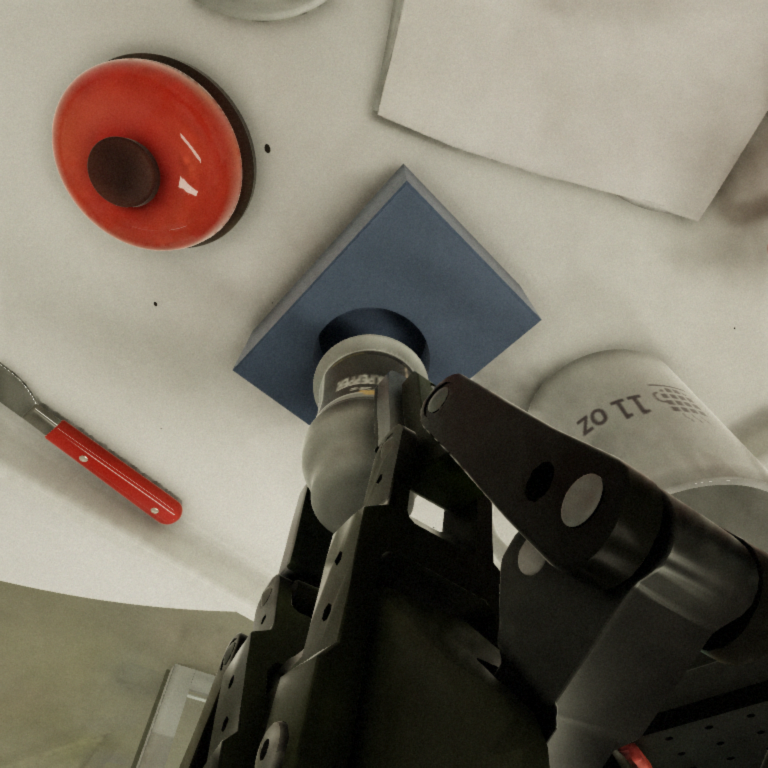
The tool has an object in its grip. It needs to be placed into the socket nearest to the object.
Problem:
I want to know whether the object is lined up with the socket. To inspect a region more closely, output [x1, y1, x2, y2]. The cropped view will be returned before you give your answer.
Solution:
[170, 240, 550, 620]
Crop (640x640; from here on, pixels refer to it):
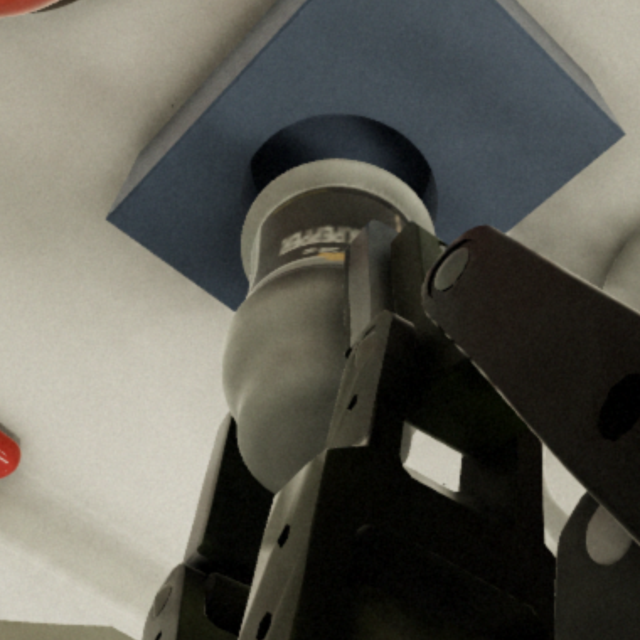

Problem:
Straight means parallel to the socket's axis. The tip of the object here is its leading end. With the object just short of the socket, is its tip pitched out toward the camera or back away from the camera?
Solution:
Back away from the camera

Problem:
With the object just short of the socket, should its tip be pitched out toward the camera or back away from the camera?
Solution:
Out toward the camera

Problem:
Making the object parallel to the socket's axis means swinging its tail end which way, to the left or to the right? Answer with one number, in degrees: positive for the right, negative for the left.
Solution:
+1

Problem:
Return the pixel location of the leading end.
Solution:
(338, 248)

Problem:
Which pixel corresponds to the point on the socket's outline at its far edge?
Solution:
(335, 286)

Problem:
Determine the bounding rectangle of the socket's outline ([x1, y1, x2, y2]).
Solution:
[240, 113, 437, 286]

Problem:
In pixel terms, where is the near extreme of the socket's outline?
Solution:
(343, 113)

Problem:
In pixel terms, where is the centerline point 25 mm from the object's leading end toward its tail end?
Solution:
(334, 303)

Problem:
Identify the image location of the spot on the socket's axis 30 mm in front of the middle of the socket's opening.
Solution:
(336, 271)

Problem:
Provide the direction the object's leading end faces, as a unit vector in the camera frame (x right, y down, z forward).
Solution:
[0.01, -0.45, 0.89]

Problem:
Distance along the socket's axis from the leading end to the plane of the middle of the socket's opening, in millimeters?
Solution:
20.0 mm

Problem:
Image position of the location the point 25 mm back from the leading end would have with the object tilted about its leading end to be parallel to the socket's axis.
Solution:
(336, 312)

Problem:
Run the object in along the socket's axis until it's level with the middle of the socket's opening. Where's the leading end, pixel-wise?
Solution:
(340, 205)
